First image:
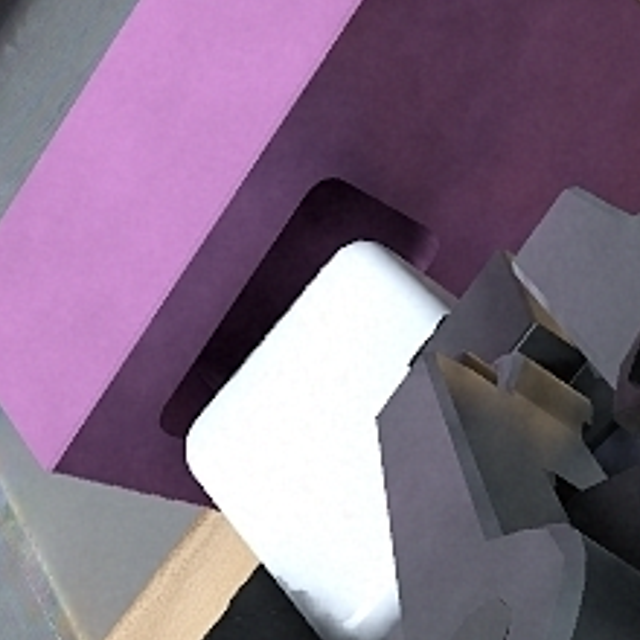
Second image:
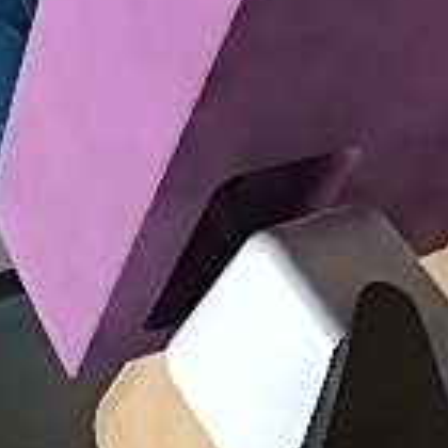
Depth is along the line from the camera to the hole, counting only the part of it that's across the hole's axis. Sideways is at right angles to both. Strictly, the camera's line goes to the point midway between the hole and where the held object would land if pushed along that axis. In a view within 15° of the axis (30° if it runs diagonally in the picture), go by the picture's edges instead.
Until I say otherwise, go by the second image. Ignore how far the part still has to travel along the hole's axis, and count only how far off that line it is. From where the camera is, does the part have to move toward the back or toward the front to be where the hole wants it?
front

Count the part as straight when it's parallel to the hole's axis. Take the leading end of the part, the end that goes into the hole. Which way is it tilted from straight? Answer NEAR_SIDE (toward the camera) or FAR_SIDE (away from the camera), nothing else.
NEAR_SIDE

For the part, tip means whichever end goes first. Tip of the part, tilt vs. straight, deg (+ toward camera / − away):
4°

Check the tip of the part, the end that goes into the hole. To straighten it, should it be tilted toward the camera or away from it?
Away from it

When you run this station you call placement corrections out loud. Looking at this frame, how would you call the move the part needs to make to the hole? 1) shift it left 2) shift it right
2
